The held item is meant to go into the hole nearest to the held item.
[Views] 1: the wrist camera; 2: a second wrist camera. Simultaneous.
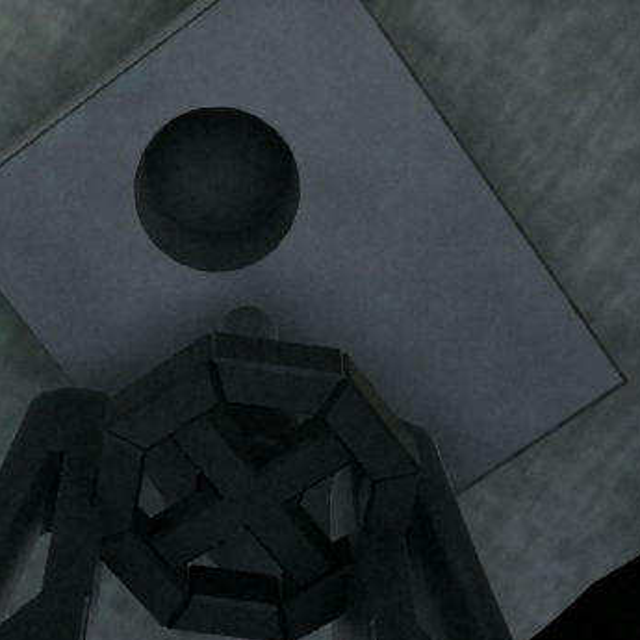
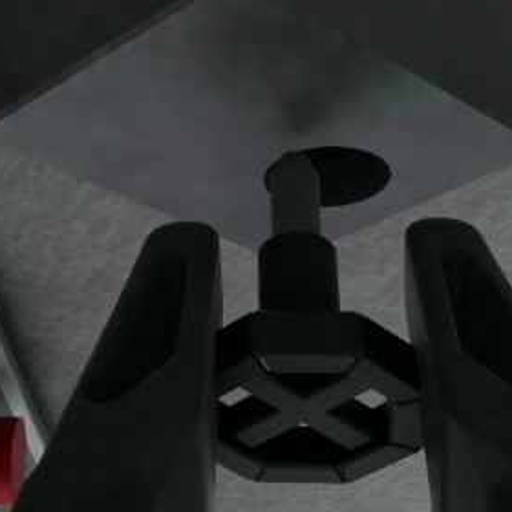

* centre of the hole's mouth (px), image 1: [216, 190]
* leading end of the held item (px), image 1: [247, 319]
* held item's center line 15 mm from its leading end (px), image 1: [249, 412]
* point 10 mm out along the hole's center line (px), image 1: [215, 213]
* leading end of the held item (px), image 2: [293, 158]
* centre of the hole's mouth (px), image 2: [327, 177]
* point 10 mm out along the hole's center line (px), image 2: [334, 269]
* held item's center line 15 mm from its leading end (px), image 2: [298, 290]
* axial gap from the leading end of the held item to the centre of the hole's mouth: 2.7 mm
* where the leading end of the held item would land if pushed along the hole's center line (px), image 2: [292, 133]
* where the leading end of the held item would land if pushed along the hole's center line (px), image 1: [247, 311]
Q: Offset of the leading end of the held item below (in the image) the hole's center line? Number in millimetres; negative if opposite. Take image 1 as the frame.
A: 9.5
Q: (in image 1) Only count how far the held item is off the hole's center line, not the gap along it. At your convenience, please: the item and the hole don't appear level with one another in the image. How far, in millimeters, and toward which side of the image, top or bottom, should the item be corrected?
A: Toward the top, 9.5 mm
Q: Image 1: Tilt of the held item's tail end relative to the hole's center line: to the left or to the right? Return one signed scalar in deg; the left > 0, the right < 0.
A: 0
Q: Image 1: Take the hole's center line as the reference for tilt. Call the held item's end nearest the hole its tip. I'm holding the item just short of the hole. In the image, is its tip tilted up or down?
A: Up
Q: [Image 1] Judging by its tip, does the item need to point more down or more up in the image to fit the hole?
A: down
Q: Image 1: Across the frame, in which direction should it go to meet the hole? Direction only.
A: left
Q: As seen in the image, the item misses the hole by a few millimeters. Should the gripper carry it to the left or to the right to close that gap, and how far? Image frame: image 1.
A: To the left, 2.5 mm
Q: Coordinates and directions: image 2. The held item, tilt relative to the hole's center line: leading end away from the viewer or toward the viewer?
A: away
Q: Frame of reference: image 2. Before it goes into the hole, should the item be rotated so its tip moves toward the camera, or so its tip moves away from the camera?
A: It should be rotated so its tip moves toward the camera.
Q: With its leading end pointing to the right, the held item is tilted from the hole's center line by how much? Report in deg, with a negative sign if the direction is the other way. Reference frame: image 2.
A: 1
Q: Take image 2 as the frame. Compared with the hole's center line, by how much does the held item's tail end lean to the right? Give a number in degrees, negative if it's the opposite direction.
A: -1
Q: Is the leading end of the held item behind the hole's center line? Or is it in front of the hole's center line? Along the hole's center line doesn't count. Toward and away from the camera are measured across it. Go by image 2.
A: in front
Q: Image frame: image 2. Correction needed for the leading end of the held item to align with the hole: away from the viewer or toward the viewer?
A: away
